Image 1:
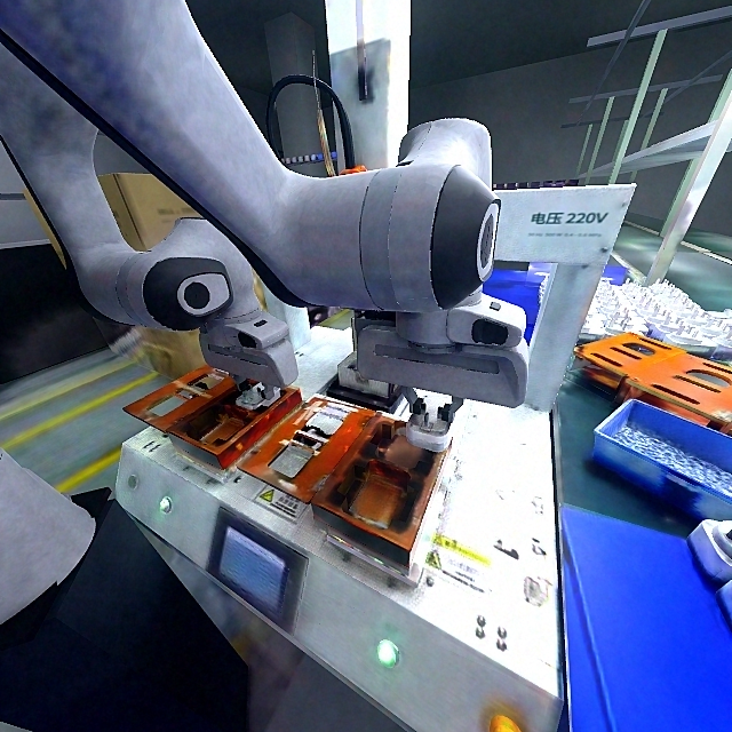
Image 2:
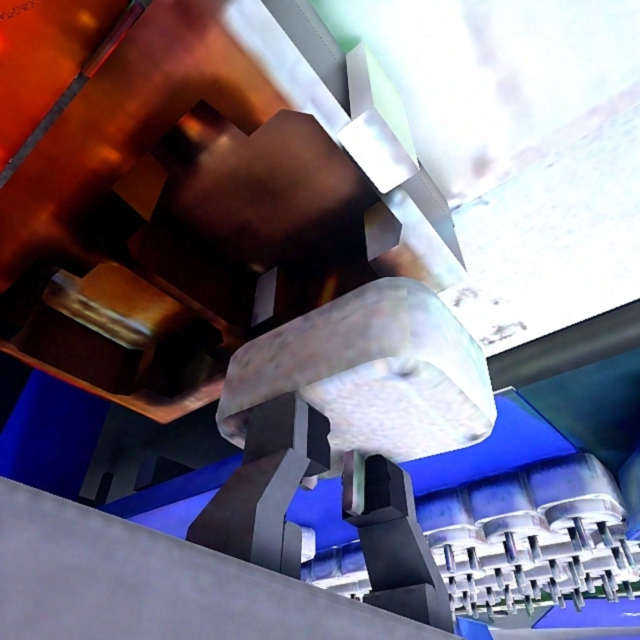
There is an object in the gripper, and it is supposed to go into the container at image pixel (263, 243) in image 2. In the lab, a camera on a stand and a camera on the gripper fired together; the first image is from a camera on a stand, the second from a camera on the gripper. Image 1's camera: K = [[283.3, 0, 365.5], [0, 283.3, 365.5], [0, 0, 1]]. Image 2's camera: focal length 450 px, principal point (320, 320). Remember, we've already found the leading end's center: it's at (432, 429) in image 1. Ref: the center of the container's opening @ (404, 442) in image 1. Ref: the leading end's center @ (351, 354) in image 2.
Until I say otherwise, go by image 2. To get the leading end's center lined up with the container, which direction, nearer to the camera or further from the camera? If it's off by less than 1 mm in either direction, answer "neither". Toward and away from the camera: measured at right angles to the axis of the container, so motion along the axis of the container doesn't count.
nearer

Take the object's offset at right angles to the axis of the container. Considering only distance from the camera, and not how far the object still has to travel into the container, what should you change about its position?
Move it closer to the camera

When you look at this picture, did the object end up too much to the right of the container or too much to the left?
right

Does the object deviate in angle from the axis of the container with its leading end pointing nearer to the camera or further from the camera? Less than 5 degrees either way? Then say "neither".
neither

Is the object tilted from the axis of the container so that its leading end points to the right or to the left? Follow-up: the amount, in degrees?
right, 4 degrees
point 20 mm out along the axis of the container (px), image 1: (404, 432)
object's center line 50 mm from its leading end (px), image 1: (433, 401)
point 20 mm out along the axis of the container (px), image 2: (258, 283)
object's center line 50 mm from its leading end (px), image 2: (346, 501)
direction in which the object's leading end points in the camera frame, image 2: [0.08, -0.75, 0.65]
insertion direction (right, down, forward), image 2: [0.01, -0.76, 0.65]
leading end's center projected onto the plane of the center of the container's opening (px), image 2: (348, 289)
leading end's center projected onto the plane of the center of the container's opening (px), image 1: (430, 445)
